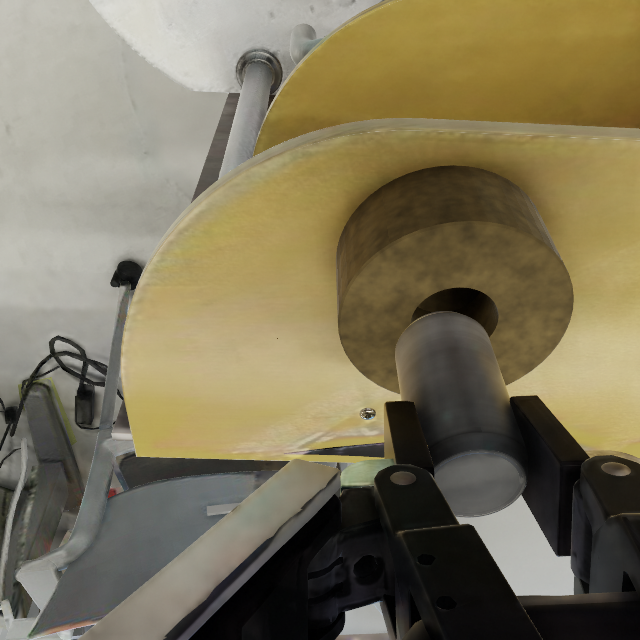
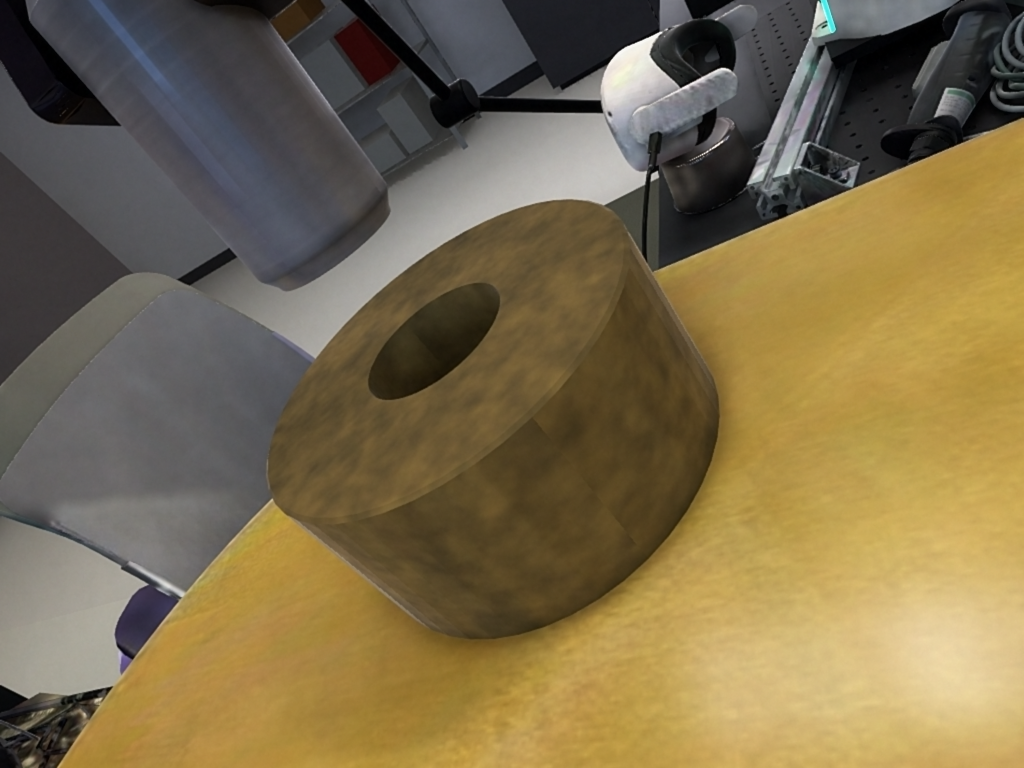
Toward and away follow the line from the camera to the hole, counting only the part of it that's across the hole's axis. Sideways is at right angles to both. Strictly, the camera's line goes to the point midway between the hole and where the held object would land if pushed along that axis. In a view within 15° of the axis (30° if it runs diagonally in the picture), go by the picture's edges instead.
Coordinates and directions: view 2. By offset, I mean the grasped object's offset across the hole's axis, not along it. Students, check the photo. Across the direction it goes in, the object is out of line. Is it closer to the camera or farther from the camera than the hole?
Farther

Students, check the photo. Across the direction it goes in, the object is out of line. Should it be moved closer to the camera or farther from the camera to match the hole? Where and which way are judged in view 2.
Closer

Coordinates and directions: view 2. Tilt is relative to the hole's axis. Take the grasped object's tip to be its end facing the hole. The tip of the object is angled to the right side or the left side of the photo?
It is angled to the left side.

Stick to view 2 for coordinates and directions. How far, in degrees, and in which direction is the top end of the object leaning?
3° to the right

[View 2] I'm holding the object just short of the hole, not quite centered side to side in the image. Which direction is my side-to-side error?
Leftward.

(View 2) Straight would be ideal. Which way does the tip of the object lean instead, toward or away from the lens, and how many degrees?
Toward the lens, 4°
